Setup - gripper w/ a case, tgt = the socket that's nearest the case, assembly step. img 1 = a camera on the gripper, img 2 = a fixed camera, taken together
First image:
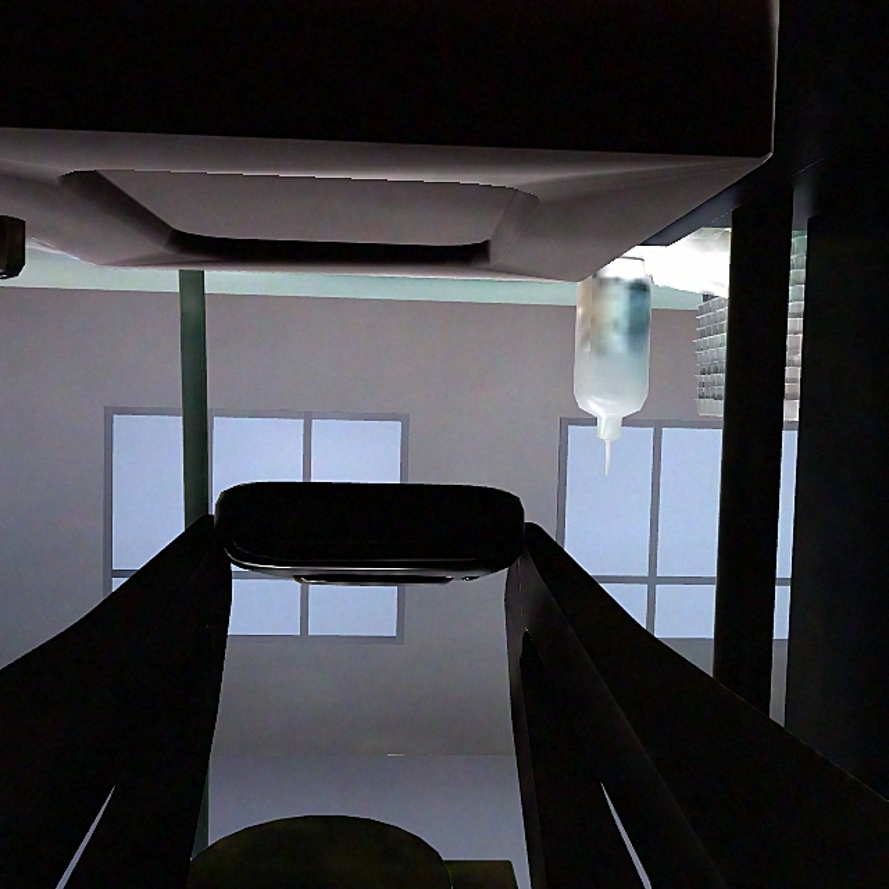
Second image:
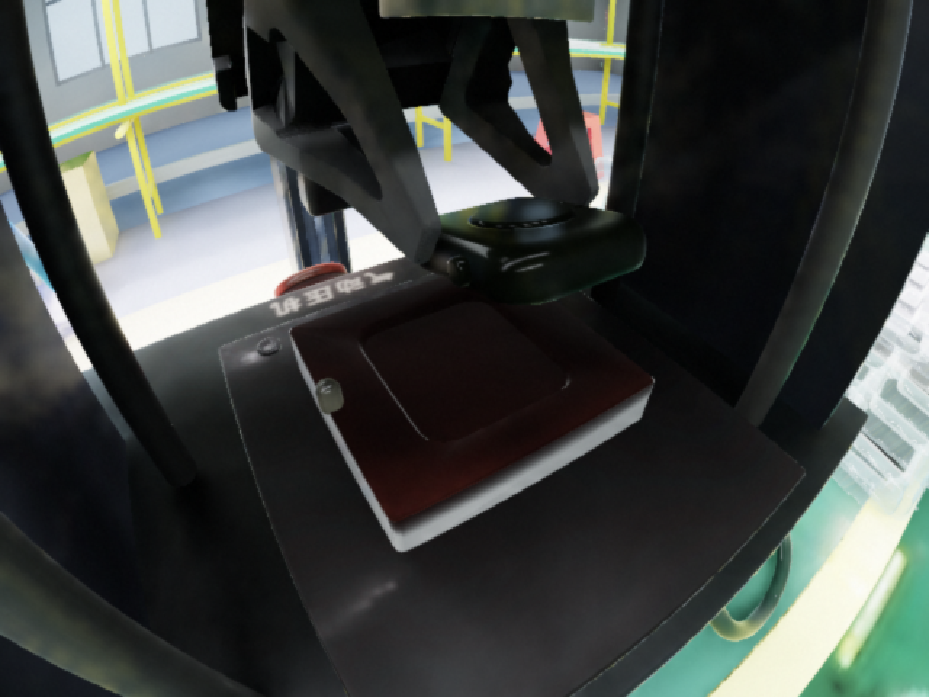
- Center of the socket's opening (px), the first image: [321, 231]
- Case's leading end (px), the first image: [374, 502]
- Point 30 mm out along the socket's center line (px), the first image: [316, 477]
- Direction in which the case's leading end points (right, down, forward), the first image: [0.01, -0.98, 0.18]
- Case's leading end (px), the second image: [525, 261]
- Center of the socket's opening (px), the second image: [461, 352]
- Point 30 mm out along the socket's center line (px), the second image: [461, 257]
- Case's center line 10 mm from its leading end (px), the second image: [522, 216]
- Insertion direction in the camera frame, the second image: [0.00, 0.76, 0.65]
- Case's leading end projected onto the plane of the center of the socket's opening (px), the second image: [515, 377]
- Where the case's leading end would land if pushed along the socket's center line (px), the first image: [380, 254]
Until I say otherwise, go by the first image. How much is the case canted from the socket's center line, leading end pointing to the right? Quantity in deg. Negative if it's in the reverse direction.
+0.7
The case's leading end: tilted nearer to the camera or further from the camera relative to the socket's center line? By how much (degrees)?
13.5 deg further
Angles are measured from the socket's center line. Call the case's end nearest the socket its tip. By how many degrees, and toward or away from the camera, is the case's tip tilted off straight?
13.5 degrees, away from the camera.
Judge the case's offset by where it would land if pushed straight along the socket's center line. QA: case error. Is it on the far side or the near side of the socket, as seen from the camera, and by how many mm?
Far side, 16 mm
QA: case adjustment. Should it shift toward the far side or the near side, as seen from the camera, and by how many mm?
Near side, 16 mm
